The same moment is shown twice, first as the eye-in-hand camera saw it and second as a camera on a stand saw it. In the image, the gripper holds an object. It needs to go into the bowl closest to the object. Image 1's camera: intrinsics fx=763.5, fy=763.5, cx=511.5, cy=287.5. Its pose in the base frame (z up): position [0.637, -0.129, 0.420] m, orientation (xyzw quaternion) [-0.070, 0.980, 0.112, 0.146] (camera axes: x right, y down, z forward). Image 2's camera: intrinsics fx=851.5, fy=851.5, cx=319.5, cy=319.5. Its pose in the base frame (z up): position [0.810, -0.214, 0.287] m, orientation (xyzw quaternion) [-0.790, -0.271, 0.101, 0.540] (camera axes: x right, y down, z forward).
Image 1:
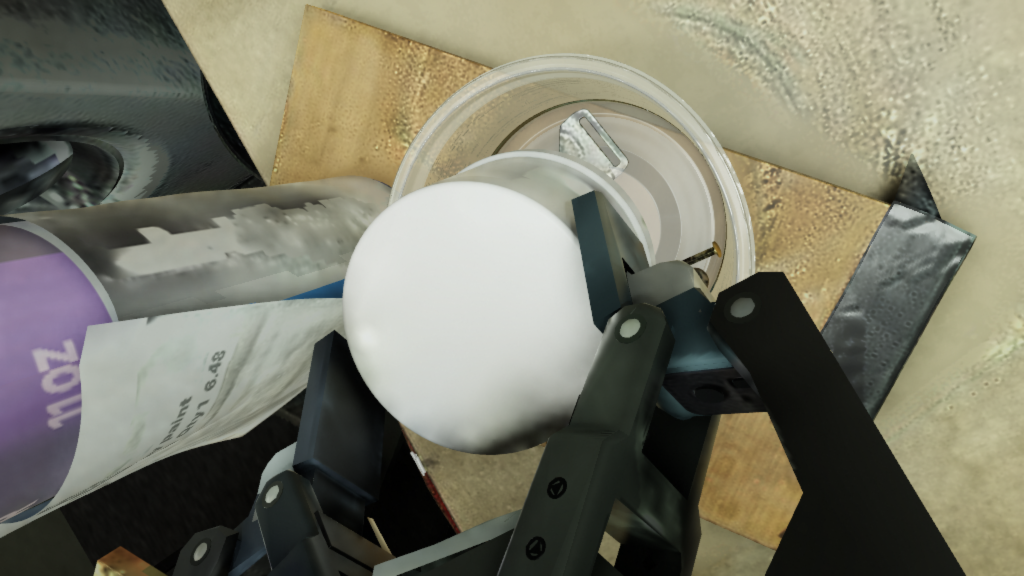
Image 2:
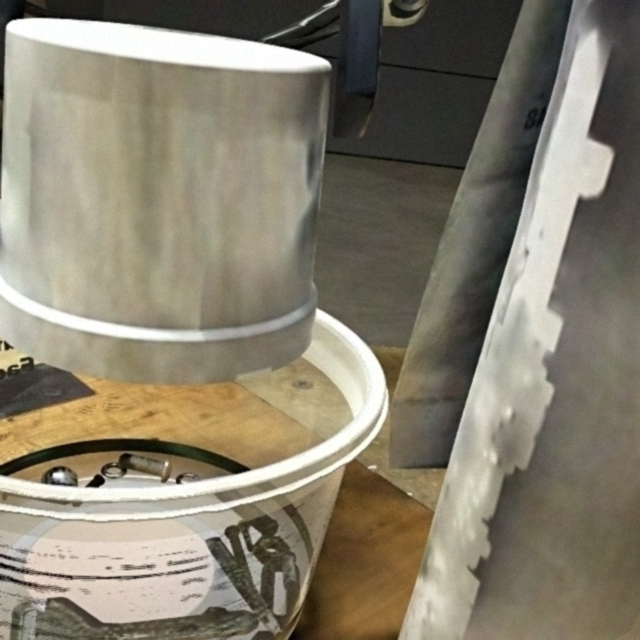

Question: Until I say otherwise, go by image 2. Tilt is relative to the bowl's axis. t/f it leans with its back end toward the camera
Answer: false

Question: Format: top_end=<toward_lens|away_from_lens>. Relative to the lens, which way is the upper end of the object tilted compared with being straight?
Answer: top_end=away_from_lens

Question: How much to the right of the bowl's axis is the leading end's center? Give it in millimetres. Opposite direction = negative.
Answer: 4.9

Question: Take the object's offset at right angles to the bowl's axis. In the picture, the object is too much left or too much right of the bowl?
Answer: Too much right

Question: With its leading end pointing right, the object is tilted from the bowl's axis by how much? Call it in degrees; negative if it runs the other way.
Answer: 0

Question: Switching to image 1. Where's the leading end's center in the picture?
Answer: (535, 269)

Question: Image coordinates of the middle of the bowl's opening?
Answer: (555, 254)

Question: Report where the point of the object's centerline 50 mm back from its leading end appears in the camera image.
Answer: (480, 314)

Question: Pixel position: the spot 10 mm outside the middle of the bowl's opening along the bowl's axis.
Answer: (547, 260)

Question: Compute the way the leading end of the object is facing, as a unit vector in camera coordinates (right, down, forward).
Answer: [0.28, -0.23, 0.93]

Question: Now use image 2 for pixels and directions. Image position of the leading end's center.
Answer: (158, 314)

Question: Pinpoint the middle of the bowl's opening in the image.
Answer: (133, 350)

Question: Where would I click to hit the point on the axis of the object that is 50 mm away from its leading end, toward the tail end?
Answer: (173, 87)

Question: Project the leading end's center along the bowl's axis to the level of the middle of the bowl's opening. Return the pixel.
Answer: (155, 350)

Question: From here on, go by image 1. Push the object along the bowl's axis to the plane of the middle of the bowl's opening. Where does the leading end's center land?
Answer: (543, 264)

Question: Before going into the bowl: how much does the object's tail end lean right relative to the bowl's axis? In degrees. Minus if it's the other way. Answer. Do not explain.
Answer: 1

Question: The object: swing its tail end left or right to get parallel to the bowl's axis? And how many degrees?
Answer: Left, 1°

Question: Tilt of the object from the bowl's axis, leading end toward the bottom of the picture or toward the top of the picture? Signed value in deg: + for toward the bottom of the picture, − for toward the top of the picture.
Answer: -2
